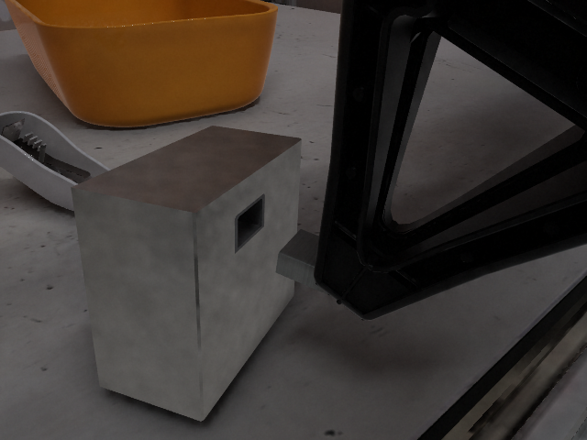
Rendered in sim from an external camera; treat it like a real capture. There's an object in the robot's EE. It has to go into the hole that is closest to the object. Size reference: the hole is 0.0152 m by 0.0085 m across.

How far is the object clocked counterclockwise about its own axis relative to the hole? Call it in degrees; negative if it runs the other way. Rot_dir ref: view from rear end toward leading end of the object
5.8
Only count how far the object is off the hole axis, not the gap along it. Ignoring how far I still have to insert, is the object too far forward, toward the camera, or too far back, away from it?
It's too far forward.
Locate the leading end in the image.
(288, 249)
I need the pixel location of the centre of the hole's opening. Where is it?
(250, 222)
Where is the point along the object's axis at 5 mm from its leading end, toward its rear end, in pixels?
(306, 257)
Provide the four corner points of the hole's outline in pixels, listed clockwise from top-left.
(237, 217), (262, 197), (261, 225), (237, 248)
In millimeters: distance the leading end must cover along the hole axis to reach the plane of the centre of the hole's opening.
14.4 mm
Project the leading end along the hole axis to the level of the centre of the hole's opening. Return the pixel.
(236, 238)
